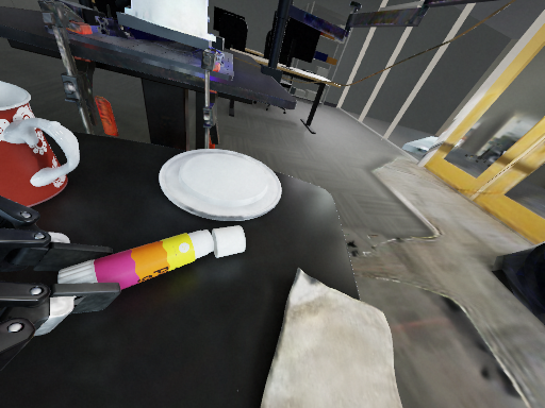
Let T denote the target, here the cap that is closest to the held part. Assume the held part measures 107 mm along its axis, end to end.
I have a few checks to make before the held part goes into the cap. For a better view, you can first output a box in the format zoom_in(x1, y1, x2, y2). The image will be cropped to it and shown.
zoom_in(90, 180, 230, 320)
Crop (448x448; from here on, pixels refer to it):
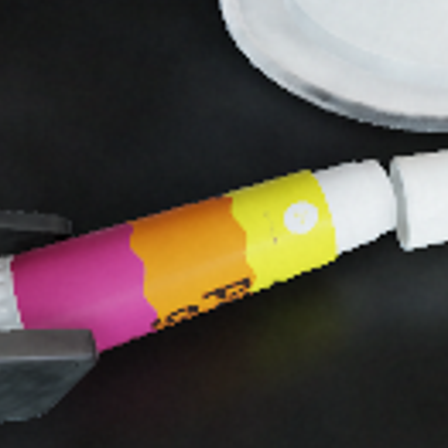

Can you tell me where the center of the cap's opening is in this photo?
(398, 203)

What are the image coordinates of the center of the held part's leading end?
(382, 193)

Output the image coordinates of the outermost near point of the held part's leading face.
(394, 190)

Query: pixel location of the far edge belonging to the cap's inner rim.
(391, 204)

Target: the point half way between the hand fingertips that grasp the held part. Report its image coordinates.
(57, 309)

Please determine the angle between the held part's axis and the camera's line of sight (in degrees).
72 deg

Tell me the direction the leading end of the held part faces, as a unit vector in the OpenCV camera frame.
[0.75, -0.21, 0.62]

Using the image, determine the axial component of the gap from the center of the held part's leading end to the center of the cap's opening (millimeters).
4 mm

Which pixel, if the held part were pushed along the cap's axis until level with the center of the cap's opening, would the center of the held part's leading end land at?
(395, 191)

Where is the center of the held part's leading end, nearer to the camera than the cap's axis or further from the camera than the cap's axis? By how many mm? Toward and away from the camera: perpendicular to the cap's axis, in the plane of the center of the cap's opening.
Can't tell exactly from this view: somewhere between 1 mm nearer and 25 mm further. I'd look again from closer, or from another side.

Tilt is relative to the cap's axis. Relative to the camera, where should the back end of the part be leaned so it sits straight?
Away from the camera

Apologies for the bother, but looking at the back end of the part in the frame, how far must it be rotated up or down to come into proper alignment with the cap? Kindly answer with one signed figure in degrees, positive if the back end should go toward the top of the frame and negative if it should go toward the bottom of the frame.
+9°
